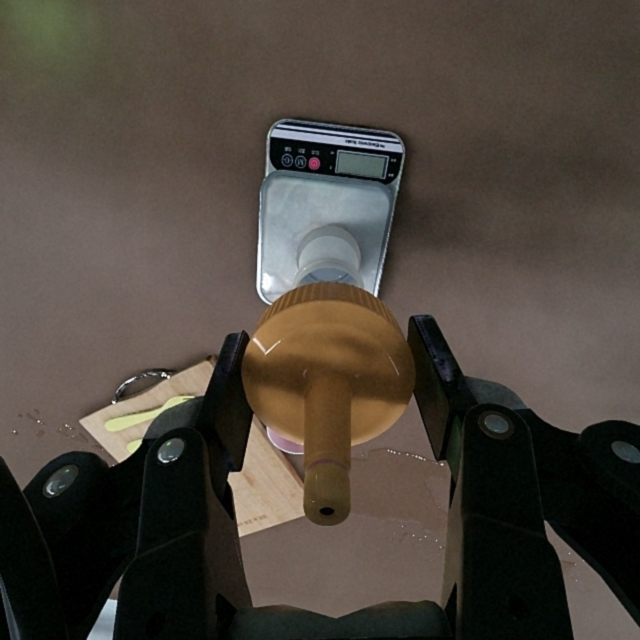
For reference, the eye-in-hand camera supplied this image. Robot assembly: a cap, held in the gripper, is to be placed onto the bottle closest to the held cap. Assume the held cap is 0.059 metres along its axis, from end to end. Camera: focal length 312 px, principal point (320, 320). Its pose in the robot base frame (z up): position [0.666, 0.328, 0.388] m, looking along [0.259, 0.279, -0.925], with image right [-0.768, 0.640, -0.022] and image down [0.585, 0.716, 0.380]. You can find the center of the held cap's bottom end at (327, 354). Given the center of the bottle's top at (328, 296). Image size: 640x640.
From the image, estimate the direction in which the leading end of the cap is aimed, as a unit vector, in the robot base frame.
[-0.01, 0.00, -1.00]
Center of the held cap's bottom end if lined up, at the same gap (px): (329, 389)
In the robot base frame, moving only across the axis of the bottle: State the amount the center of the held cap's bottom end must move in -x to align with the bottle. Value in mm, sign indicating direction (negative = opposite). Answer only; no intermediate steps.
-9
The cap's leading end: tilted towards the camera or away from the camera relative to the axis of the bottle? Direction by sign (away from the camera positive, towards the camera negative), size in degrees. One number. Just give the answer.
0
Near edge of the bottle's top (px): (328, 260)
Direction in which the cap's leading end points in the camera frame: [0.03, -0.38, 0.92]
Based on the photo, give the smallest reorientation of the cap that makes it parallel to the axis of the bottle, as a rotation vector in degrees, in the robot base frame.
[0, 0, 0]
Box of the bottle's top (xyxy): [293, 261, 363, 328]
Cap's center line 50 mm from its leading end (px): (327, 470)
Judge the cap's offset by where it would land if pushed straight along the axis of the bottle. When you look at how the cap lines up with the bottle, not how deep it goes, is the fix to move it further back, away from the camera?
Yes
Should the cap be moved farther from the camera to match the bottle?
Yes
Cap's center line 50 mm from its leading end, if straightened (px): (328, 470)
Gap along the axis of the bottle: 113 mm
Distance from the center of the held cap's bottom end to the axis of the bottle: 15 mm
